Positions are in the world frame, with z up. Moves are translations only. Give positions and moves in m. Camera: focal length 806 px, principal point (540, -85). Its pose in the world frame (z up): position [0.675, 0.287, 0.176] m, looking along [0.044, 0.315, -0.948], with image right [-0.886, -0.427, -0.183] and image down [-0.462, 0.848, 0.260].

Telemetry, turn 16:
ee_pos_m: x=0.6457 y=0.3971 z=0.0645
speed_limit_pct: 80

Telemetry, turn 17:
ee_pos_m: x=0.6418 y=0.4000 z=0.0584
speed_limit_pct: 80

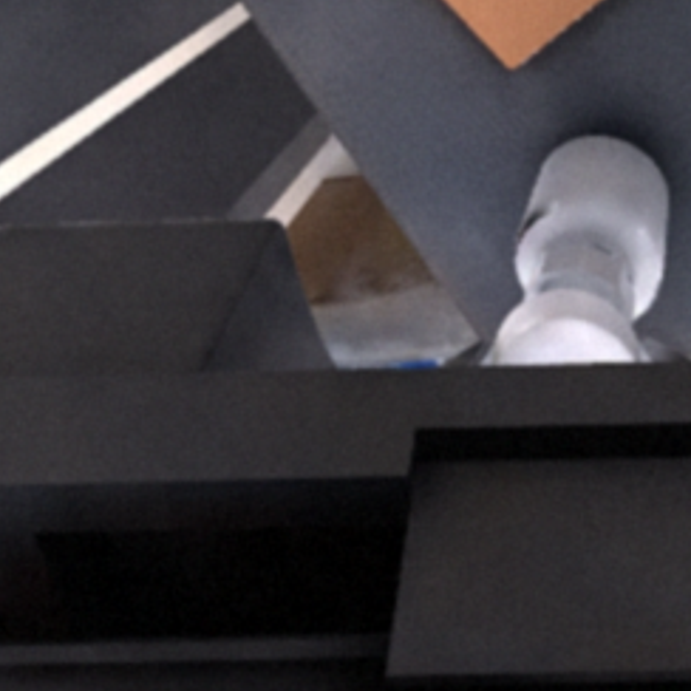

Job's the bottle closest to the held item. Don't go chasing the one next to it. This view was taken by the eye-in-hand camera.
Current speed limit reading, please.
80%
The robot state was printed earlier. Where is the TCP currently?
x=0.6418 y=0.4000 z=0.0584
